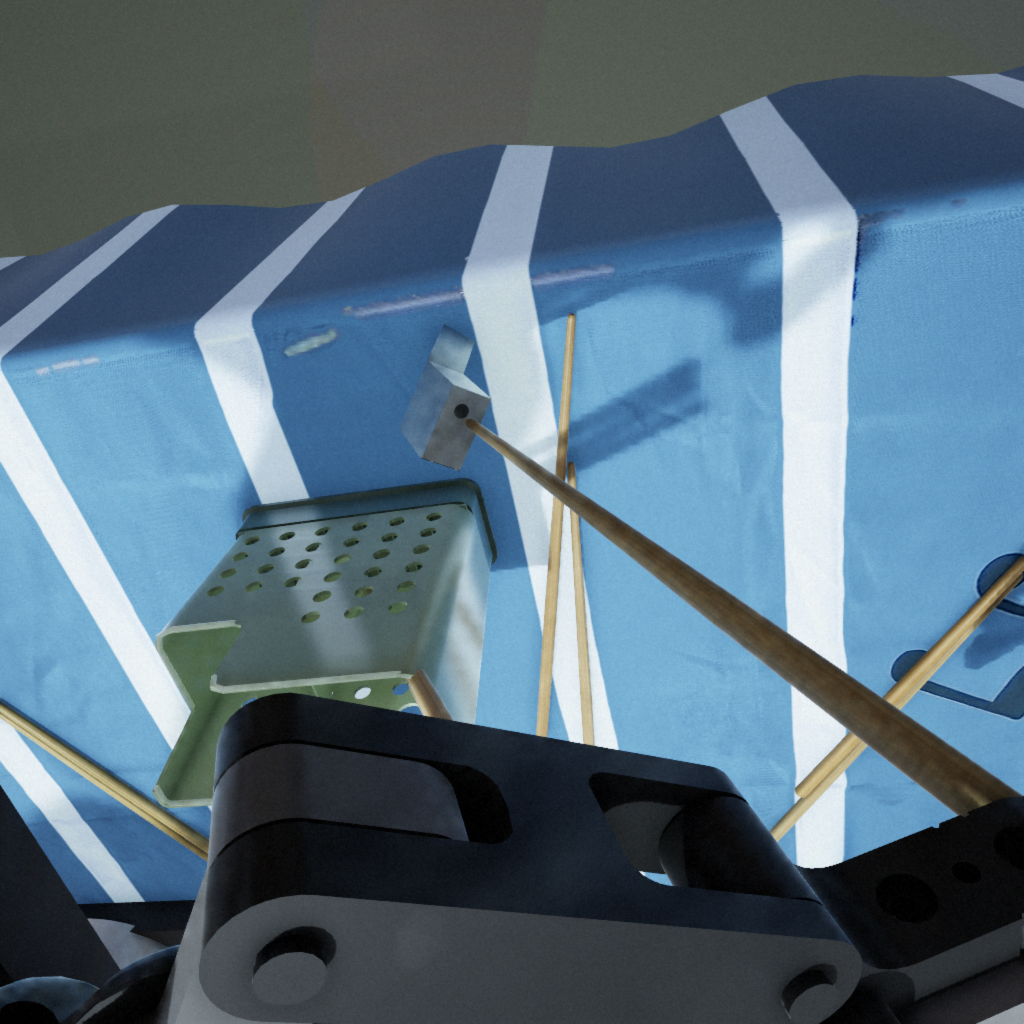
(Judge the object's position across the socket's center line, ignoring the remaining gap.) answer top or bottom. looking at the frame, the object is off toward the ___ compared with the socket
bottom

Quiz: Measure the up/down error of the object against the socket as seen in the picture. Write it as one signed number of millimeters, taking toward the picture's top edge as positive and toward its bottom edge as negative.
-4 mm

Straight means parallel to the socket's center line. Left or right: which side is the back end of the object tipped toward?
Right

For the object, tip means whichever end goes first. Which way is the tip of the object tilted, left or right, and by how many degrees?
Left, 2 degrees

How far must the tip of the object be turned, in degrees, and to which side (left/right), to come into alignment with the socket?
2 degrees, right

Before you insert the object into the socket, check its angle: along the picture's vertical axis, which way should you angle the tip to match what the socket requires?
Up

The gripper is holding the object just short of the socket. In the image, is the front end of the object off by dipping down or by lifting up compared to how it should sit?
down

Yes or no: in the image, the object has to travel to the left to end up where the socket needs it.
Yes

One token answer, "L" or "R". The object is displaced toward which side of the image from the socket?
R
